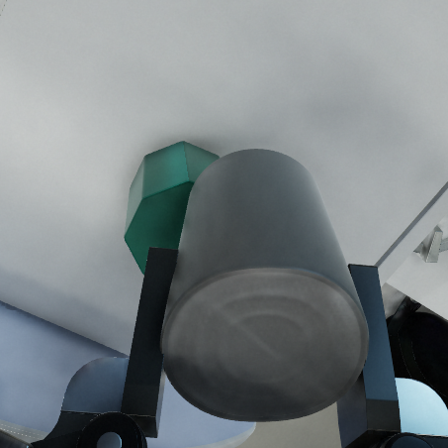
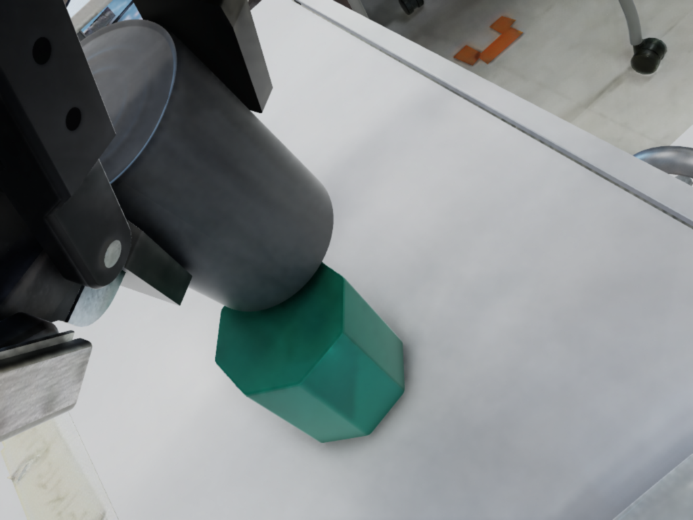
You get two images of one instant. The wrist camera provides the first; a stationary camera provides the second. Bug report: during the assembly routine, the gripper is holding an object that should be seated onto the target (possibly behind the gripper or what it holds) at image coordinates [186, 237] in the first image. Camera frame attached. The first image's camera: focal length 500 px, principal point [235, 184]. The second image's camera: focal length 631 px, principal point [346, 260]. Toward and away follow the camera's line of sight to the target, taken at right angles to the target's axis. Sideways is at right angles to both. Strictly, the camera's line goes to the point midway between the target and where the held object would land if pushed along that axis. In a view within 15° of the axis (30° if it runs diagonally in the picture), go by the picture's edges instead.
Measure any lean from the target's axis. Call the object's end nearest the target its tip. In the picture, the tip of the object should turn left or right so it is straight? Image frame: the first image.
left
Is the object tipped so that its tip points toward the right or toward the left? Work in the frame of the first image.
Its tip points toward the right.
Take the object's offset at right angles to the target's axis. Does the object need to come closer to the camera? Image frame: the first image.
No.
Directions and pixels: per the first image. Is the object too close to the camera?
Yes.
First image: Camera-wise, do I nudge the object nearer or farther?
farther
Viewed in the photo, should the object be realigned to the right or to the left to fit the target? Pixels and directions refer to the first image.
Left
